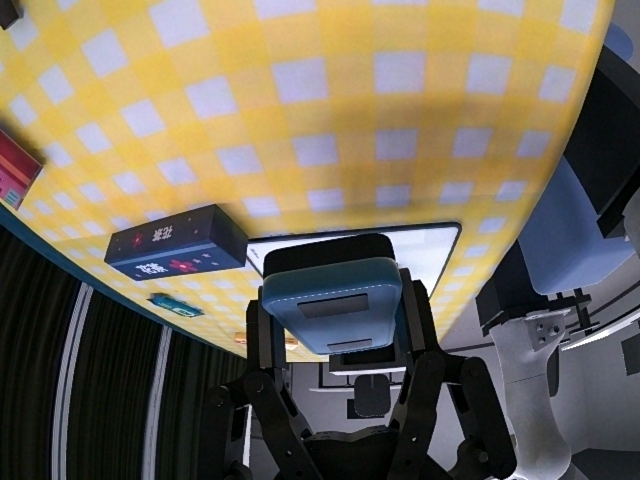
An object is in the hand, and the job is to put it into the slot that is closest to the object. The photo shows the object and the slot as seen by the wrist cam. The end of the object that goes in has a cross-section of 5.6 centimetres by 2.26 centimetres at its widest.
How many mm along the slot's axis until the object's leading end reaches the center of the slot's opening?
Unclear when looking along the axis: roughly 65 to 97 mm. A side view would help.
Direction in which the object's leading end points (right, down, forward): [0.18, 0.54, 0.82]
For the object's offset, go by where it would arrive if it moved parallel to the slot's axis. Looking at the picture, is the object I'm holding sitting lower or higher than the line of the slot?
lower
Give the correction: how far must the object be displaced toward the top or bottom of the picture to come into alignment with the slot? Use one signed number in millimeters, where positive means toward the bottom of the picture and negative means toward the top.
-2.9 mm
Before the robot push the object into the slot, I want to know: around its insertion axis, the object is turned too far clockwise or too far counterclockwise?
Too far counterclockwise
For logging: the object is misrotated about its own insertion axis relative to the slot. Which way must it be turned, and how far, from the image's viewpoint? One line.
clockwise 5 degrees
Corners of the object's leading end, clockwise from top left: (319, 326), (379, 318), (384, 347), (321, 355)
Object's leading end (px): (351, 337)
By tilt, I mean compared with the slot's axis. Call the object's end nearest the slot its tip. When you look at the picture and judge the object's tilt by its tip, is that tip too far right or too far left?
The tip is too far left.
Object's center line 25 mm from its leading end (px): (347, 328)
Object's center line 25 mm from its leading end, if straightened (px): (344, 329)
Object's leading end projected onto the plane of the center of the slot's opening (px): (366, 355)
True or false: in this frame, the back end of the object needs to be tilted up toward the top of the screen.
False
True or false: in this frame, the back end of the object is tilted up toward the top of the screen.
True
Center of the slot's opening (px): (367, 352)
